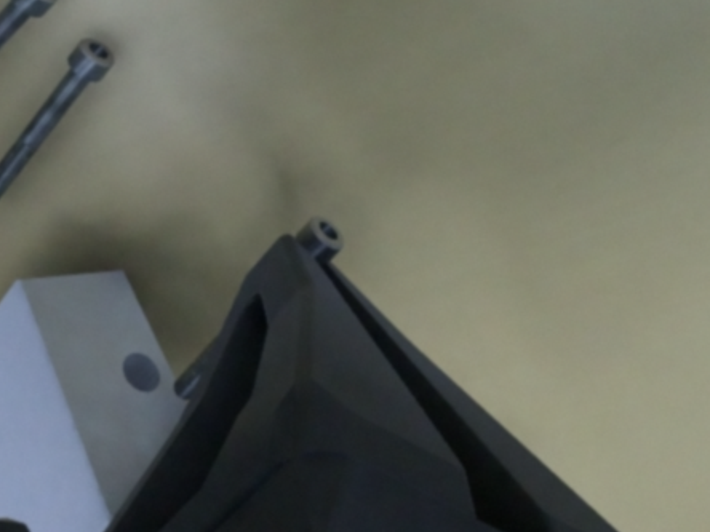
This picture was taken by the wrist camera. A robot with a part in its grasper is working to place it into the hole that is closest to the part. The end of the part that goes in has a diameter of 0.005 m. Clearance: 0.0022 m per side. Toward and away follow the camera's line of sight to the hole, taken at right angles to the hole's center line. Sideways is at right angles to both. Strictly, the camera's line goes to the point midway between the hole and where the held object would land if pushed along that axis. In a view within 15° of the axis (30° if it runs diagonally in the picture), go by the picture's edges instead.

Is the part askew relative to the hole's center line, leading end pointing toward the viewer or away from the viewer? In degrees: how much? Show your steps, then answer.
If it were straight, the part would be seen about 47° from end-on
It's seen about 48° from end-on
Its tail end leans 48 - 47 = 1° away from the viewer, so its leading end points toward the viewer
Answer: toward, 1°
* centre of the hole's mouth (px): (141, 372)
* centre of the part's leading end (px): (182, 391)
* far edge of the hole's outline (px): (152, 360)
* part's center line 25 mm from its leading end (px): (248, 318)
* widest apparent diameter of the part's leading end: 24 px
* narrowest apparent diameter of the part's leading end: 16 px
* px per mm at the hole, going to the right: 4.7
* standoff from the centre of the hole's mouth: 3.5 mm
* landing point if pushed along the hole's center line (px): (173, 400)
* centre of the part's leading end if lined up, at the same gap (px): (149, 362)
